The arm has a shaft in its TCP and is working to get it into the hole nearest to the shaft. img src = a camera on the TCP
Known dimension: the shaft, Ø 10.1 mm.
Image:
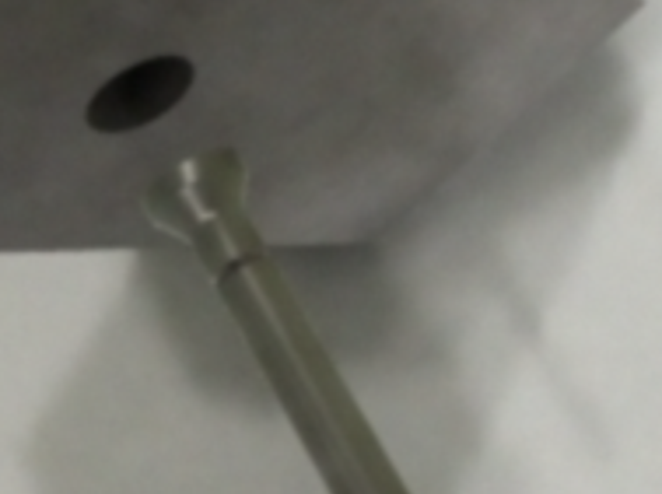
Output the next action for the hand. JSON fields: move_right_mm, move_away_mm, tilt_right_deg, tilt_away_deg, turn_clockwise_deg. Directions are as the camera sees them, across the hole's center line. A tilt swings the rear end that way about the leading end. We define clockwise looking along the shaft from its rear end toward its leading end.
{"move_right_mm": 0.0, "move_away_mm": -0.1, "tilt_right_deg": 1, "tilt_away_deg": -7, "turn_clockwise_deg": 0}
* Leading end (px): [187, 173]
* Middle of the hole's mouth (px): [141, 95]
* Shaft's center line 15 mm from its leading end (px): [265, 311]
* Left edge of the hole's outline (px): [88, 125]
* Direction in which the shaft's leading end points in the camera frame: [-0.52, -0.81, 0.28]
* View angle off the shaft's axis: 72.6°
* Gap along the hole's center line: 9.7 mm
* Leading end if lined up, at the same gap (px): [187, 173]
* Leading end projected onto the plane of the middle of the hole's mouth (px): [141, 95]
